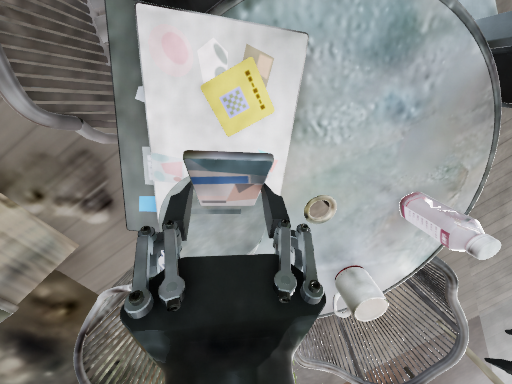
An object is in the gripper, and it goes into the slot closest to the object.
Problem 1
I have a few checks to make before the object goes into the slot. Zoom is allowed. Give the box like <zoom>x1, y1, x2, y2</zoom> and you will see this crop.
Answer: <zoom>130, 100, 300, 270</zoom>
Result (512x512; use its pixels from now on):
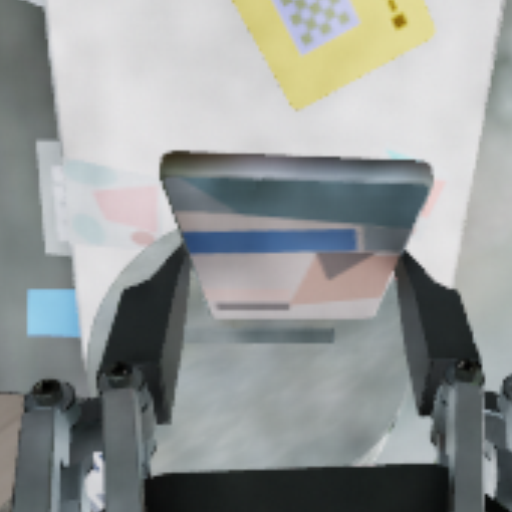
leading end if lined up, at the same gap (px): (255, 309)
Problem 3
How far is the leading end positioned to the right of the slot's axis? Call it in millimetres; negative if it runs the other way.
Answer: 15
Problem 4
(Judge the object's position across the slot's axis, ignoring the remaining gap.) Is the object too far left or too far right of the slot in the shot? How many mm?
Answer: Right, 15 mm
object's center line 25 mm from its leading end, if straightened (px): (294, 278)
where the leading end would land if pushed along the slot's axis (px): (293, 336)
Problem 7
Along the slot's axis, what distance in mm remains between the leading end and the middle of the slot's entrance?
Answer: Can't tell exactly from this far: probably 12 to 39 mm. A closer look would settle it.
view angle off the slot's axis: 26 deg
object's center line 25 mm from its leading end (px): (295, 289)
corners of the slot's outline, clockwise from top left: (179, 327), (334, 327), (335, 343), (177, 343)
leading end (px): (294, 311)
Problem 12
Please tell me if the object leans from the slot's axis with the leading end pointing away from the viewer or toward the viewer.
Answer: away
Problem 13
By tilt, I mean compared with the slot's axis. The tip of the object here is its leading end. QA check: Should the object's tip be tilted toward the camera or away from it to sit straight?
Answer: The tip should be tilted 10° toward the camera.
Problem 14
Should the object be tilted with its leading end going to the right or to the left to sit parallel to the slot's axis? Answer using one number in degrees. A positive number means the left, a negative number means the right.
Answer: 0
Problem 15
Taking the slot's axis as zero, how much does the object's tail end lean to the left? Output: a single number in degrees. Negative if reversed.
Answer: 0
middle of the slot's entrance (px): (257, 335)
